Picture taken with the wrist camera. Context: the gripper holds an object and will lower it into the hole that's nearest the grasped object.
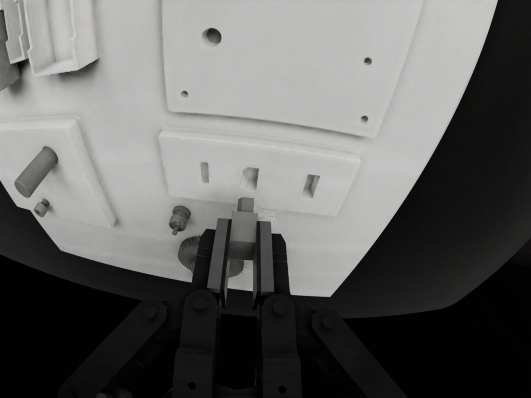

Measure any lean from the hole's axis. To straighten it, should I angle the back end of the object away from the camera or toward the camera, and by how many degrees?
Toward the camera, 7 degrees
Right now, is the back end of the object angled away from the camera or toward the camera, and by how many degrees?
Away from the camera, 7 degrees
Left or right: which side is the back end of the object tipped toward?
Right
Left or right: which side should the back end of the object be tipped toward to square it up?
Left
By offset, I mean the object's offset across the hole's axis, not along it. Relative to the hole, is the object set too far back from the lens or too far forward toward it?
Too far forward toward the lens, 2 mm.
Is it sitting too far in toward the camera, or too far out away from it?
Too far in toward the camera
